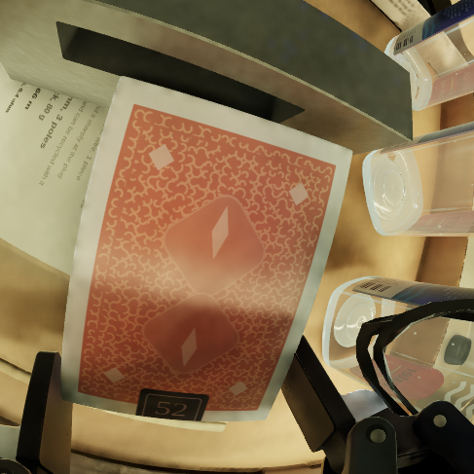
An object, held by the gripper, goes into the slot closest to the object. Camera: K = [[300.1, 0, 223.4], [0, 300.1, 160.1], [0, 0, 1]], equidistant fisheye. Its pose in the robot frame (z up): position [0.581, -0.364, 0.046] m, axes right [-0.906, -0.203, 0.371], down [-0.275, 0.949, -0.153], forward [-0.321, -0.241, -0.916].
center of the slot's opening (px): (178, 79)
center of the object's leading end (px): (239, 119)
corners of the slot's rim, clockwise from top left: (55, 19), (306, 110), (269, 128), (63, 58)
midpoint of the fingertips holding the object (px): (171, 350)
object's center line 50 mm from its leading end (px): (194, 293)
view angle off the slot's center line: 63°
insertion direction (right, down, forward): [0.20, -0.95, 0.24]
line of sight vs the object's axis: 77°
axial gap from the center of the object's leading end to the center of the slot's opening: 4.4 mm
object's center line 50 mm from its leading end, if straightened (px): (200, 303)
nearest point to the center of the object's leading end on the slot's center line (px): (173, 93)
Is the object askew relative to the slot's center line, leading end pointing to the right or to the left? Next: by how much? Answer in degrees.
right, 1°
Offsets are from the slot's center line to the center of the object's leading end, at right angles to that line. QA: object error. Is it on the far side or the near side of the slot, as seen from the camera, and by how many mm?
Far side, 6.0 mm
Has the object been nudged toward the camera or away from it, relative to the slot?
Away from it
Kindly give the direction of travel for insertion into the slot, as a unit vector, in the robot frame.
[0.00, -1.00, 0.00]
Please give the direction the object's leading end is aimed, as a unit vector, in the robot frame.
[0.01, -0.99, 0.16]
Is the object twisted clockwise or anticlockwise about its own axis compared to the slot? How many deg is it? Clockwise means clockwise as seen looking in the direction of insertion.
anticlockwise, 6°
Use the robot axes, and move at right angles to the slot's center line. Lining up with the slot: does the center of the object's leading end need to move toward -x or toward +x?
+x
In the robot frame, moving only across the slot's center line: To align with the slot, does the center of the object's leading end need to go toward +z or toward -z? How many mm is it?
+z, 1.5 mm
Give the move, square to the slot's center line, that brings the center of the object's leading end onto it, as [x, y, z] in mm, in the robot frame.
[19.3, 0.0, 1.5]
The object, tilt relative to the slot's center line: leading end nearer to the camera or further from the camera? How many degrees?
nearer, 9°
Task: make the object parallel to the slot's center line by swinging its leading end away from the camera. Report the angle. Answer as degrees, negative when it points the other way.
9
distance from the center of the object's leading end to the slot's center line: 19.4 mm
